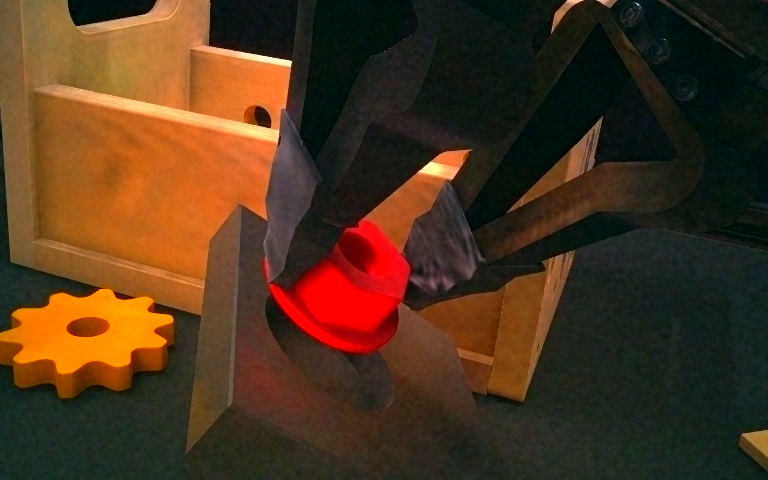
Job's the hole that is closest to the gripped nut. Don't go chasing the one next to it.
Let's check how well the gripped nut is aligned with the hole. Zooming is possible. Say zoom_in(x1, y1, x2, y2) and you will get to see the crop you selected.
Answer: zoom_in(120, 150, 450, 480)
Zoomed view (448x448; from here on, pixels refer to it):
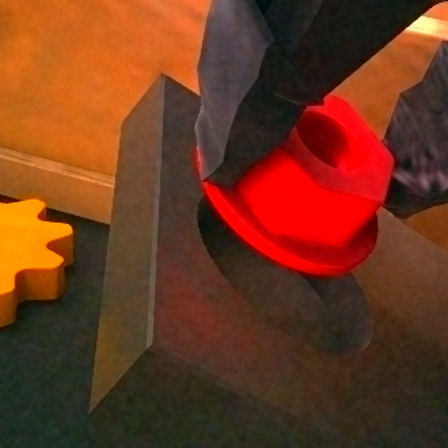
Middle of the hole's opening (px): [288, 267]
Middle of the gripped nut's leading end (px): [285, 193]
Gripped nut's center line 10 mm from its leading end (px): [318, 154]
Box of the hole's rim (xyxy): [197, 188, 373, 354]
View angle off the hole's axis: 64 degrees
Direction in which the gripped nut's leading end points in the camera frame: [-0.56, 0.66, 0.49]
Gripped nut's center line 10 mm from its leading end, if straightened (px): [322, 151]
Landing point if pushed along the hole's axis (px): [247, 236]

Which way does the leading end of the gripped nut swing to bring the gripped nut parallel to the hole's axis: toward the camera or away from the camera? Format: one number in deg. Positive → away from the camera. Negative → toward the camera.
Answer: -11

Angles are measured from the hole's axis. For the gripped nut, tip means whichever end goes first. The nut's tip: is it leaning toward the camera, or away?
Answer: away

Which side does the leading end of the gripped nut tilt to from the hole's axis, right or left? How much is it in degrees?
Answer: Right, 1 degree

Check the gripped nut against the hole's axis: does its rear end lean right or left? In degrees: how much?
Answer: Left, 1 degree
